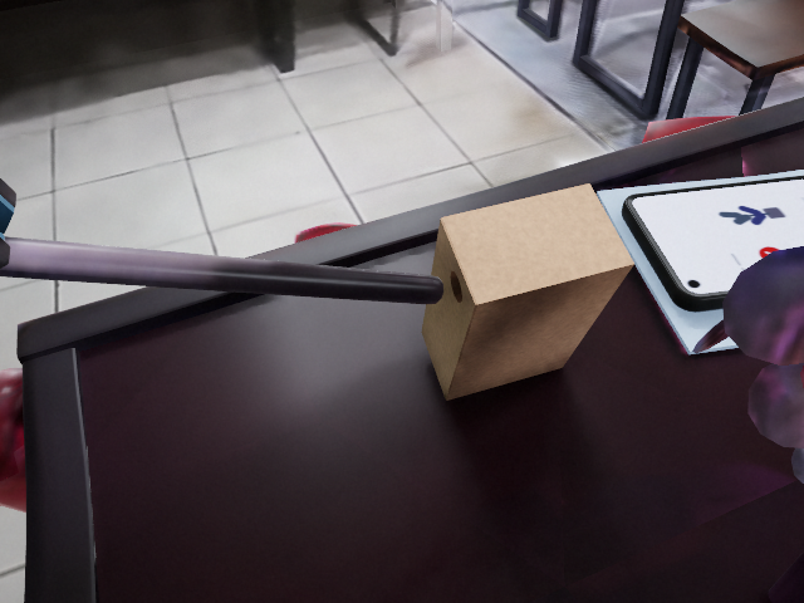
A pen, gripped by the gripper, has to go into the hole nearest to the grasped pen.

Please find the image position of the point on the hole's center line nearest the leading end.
(437,291)

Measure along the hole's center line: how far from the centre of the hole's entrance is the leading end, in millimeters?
6 mm

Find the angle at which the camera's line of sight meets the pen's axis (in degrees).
58.1

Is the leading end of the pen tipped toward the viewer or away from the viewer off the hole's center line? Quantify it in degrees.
19.7° away

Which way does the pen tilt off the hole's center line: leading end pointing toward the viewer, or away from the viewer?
away

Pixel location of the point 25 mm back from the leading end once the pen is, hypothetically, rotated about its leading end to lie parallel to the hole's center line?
(355,311)

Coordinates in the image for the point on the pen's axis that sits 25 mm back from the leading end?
(360,284)

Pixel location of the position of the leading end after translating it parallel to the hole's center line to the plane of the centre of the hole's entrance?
(456,285)

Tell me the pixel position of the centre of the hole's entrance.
(456,287)

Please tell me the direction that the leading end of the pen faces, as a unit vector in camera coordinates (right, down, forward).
[0.87, 0.06, 0.48]

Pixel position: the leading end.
(437,290)

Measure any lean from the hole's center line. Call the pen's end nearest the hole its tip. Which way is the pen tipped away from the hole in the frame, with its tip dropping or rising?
dropping

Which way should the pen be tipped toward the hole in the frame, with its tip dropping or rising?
rising

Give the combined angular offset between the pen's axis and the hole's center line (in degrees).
25.0
